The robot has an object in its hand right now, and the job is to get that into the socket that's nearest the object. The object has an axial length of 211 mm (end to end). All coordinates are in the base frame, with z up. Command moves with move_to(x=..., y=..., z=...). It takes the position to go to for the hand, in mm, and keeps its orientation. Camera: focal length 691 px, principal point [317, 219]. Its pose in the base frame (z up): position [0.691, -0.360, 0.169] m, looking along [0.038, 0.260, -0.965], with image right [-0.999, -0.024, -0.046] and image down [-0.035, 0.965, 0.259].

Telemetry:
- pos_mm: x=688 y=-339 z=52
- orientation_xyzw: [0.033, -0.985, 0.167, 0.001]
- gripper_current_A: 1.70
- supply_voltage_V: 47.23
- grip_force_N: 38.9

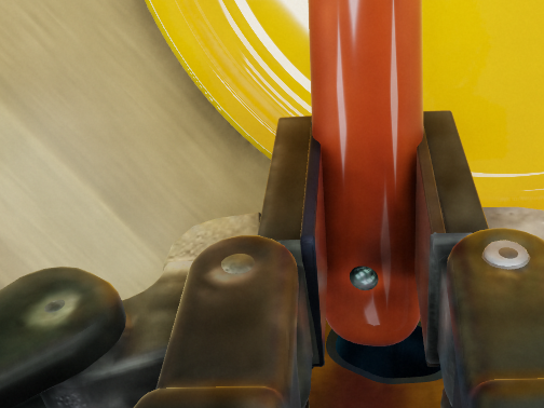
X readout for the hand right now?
688 mm
